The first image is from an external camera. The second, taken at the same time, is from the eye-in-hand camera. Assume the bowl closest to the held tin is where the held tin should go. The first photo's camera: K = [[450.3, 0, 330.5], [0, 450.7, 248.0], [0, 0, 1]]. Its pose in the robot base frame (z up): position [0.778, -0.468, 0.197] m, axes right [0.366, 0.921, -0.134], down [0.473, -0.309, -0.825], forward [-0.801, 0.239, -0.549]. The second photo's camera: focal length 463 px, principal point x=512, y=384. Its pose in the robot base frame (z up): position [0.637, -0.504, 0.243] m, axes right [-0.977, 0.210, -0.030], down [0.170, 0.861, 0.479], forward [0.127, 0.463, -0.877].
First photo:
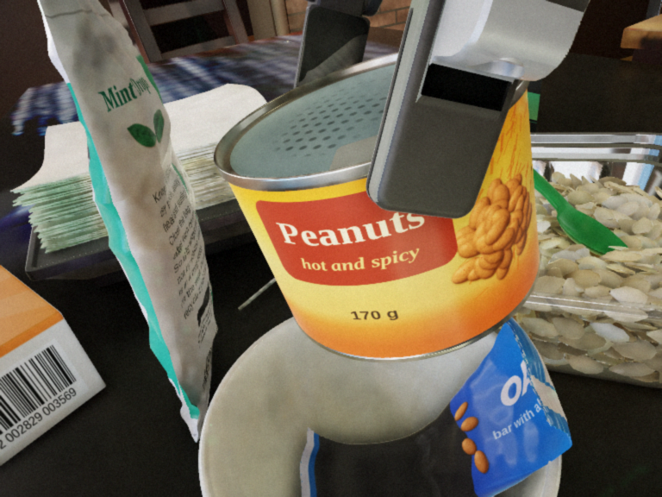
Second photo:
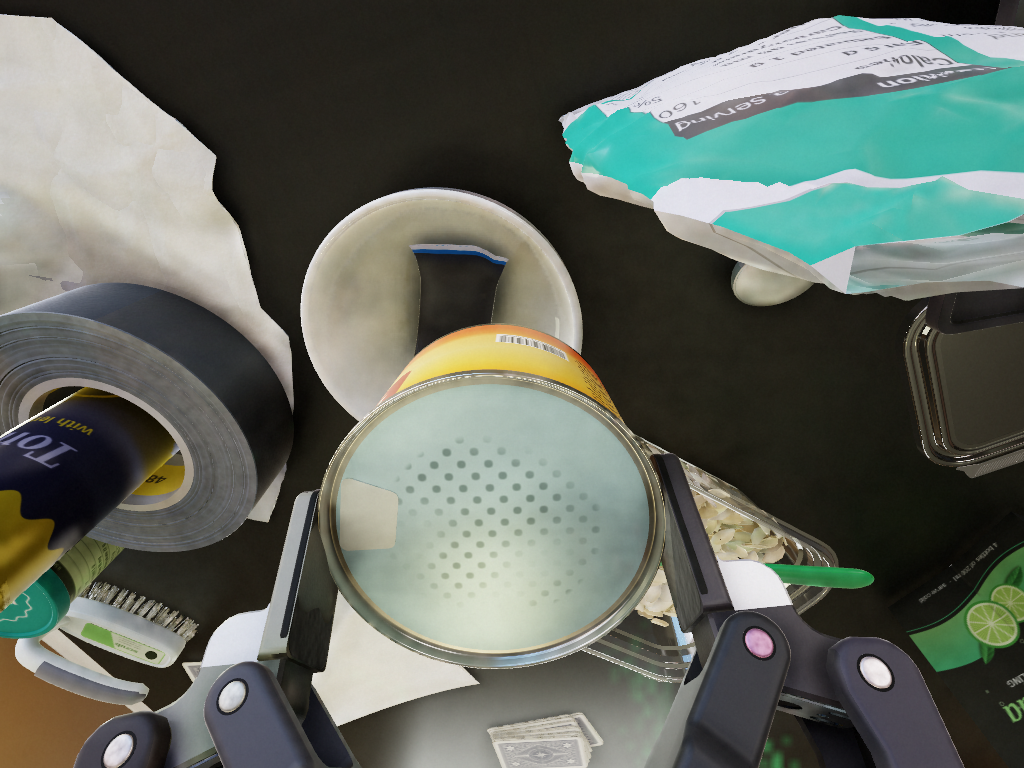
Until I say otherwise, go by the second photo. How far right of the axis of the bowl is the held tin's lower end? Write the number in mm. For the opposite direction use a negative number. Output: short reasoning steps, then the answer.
Leading end at x=499, y=435, bowl at x=441, y=341
Gap along the axis ≈ 35.2 mm
Pushed straight in, it lands at x=503, y=389
Its miss has a component of 71.4 px right
Scale that way ≈ 2.37 px/mm
Offset = 71.4 / 2.37 = 30.1 mm
Final answer: 30.1
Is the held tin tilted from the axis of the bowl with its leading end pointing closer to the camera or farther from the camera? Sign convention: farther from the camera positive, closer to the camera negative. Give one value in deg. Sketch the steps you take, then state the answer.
If it were straight, the held tin would be seen about 35° from end-on
It's seen about 25° from end-on
Its back end leans 35 - 25 = 10° closer to the camera, so its leading end points farther from the camera
Final answer: 10
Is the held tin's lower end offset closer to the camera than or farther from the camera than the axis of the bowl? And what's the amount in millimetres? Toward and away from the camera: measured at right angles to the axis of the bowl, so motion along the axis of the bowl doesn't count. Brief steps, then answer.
The second photo: leading end at x=499, y=435, bowl at x=441, y=341
The first photo: leading end at x=406, y=266, bowl at x=369, y=406
Let g be the gap along the axis, d the offset away from the second photo's camera, and s the offset to the right in the second photo
s ≈ 30.1 mm
In the second photo it looks 23.9 mm out along the axis: 0.43 g + 0.89 d - 0.16 s = 23.9
In the first photo it looks 43.6 mm out along the axis: 0.6 g - 0.1 d + 0.79 s = 43.6
Solving: g = 35.5 mm, d = 15.1 mm
Final answer: 15.1 mm farther
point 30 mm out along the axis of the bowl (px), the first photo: x=361, y=343
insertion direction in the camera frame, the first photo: [0.13, 0.83, 0.55]
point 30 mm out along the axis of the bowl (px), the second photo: x=427, y=374
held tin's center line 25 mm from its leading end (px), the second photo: x=496, y=469
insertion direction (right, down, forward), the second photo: [0.03, -0.48, 0.88]
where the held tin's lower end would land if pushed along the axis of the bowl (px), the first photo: x=409, y=339
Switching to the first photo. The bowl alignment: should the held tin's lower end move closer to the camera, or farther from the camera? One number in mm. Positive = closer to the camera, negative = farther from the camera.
29.6
